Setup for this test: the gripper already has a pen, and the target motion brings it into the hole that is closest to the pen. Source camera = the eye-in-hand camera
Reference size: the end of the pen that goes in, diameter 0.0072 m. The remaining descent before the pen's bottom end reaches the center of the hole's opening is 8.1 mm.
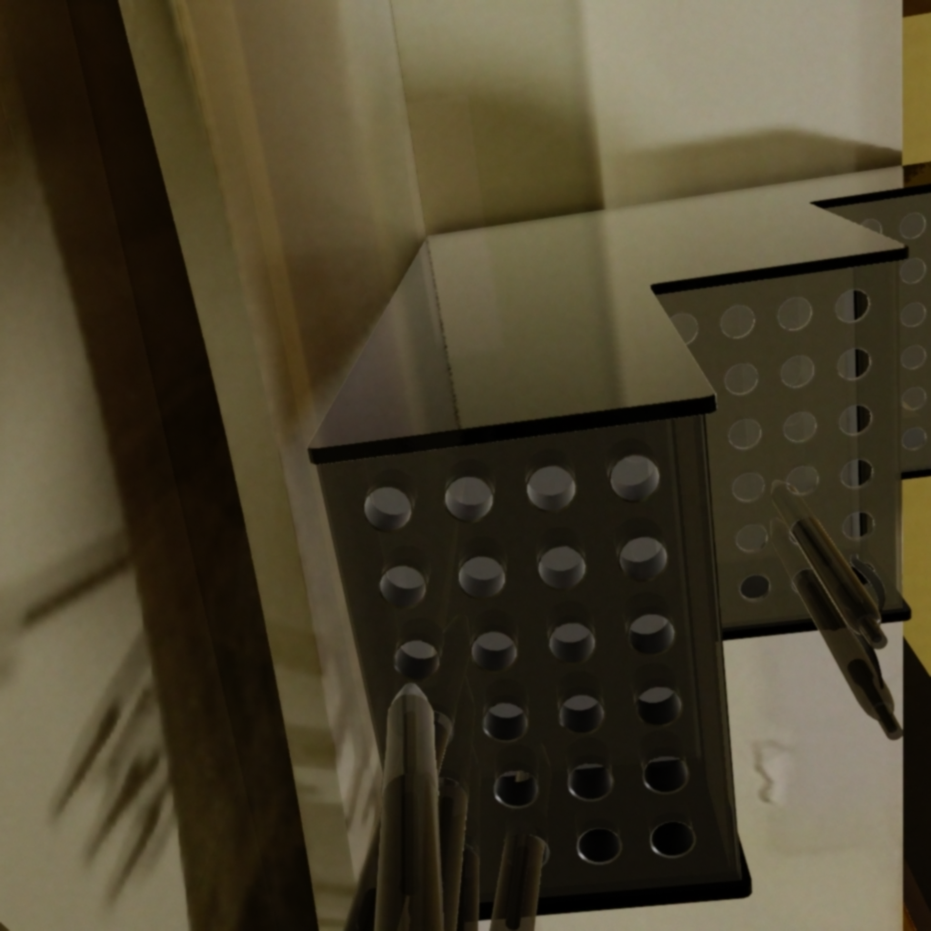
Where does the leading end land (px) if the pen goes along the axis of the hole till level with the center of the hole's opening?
[414, 670]
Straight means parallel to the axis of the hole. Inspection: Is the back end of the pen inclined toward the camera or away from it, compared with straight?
The back end is inclined 11.7° toward the camera.
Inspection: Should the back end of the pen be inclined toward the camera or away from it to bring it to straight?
The back end should be inclined 11.7° away from the camera.
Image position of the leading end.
[410, 688]
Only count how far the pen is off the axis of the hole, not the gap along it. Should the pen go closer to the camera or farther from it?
Closer
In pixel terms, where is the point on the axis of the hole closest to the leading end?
[413, 678]
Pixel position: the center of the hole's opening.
[417, 660]
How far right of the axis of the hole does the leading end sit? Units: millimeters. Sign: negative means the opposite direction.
0
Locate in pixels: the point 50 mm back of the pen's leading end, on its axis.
[410, 787]
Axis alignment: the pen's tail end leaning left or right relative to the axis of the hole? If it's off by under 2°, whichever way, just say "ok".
right
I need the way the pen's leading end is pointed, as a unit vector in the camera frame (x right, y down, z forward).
[-0.05, -0.17, 0.98]
